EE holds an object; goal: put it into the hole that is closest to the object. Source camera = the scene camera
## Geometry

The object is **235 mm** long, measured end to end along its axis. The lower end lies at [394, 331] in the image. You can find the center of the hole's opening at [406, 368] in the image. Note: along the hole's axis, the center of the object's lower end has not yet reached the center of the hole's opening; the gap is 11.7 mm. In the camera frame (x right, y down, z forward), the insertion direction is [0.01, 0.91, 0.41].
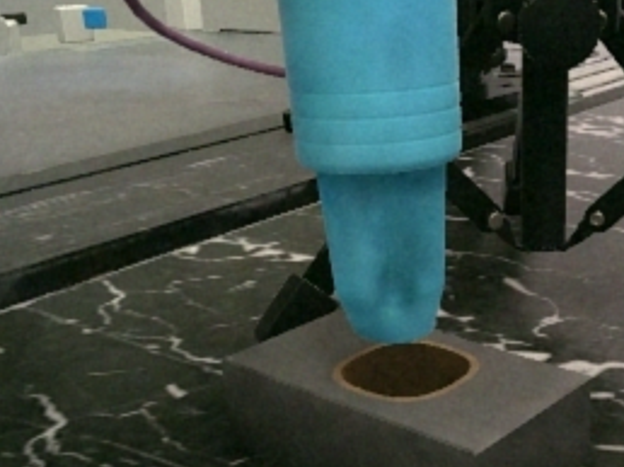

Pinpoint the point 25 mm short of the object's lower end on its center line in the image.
[384, 212]
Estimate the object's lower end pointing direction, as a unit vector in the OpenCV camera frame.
[0.04, 0.93, 0.37]
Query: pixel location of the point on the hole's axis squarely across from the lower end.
[404, 318]
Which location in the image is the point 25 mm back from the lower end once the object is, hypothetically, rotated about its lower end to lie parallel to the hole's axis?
[388, 214]
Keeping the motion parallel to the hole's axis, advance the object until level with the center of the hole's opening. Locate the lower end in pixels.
[396, 382]
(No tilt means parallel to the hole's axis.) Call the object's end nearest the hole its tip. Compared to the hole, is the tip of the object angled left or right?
Right.
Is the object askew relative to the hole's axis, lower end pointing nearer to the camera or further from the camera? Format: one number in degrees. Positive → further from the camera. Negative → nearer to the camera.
-3
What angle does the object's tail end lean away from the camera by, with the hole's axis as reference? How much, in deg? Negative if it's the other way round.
3
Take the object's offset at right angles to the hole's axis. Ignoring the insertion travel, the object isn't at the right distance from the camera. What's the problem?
It's too close to the camera.
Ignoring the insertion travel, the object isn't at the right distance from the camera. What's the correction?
Move it farther from the camera.
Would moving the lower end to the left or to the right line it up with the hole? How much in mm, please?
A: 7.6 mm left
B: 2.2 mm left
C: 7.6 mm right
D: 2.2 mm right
D
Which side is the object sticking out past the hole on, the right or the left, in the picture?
left
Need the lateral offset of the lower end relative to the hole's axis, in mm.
7.4
